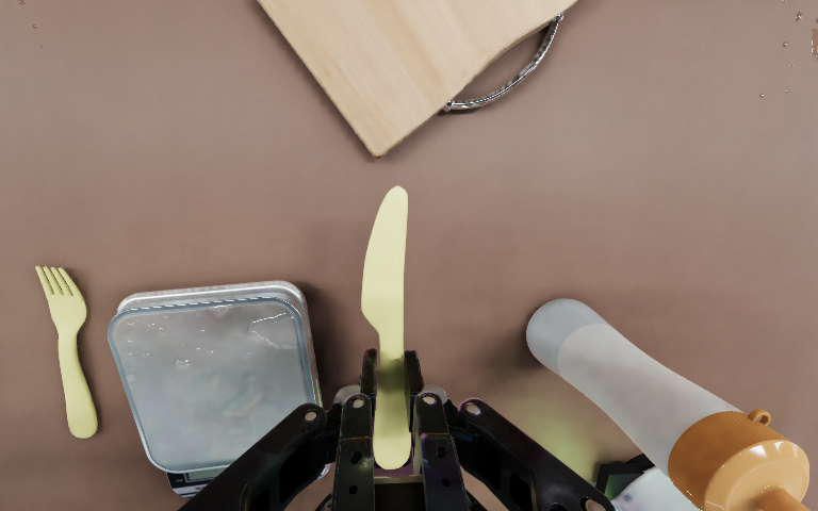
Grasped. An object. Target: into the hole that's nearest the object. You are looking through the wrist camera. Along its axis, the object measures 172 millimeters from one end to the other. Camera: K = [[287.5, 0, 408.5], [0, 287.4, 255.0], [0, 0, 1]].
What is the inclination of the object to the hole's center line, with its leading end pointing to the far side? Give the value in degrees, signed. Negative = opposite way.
-0.4

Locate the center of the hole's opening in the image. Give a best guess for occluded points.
(392, 462)

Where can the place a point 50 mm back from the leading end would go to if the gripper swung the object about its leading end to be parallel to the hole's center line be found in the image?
(392, 399)

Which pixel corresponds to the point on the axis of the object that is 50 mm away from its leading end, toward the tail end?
(392, 398)

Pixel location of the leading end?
(392, 468)

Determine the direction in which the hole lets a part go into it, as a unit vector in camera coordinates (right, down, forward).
[-0.02, 0.98, 0.22]

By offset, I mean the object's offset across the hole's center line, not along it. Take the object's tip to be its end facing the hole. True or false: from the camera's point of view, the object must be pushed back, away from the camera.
True

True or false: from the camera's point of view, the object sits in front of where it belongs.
True

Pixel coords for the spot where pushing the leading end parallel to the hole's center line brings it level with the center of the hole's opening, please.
(392, 468)

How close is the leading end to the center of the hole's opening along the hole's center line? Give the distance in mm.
0 mm

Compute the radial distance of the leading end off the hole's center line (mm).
4 mm
